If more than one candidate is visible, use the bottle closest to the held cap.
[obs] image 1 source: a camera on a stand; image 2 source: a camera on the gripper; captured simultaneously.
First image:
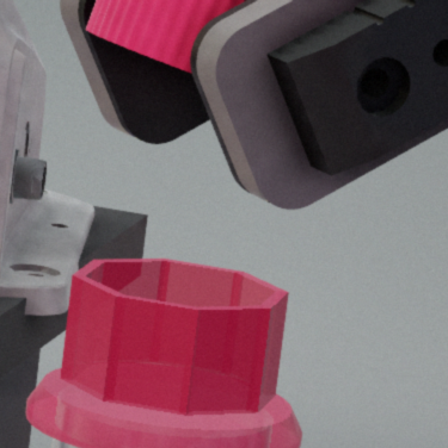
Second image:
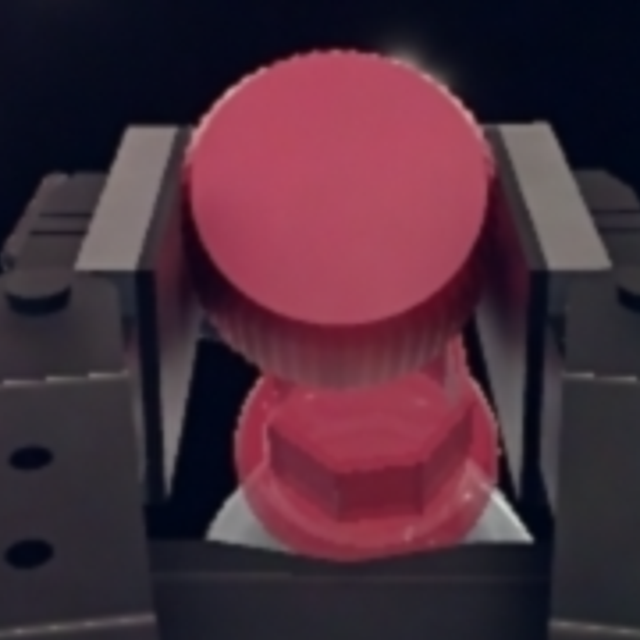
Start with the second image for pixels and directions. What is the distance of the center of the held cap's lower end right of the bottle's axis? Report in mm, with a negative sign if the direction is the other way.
-2

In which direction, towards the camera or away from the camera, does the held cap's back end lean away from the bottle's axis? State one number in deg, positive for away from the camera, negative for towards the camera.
-15.5

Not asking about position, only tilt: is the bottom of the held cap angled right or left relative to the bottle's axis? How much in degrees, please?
0.9 degrees left

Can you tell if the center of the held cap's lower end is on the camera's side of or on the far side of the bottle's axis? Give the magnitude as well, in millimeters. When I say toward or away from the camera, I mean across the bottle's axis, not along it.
1 mm to the far side
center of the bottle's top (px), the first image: x=181, y=283
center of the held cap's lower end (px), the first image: x=212, y=76
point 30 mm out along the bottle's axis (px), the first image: x=212, y=26
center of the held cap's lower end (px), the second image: x=338, y=243
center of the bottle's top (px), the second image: x=365, y=375
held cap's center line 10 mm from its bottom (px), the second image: x=338, y=207
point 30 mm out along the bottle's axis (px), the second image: x=362, y=216
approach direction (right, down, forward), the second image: [0.07, 0.64, 0.77]
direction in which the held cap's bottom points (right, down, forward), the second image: [0.05, 0.41, 0.91]
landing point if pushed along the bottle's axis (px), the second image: x=343, y=371
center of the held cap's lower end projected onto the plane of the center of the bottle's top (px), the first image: x=186, y=288
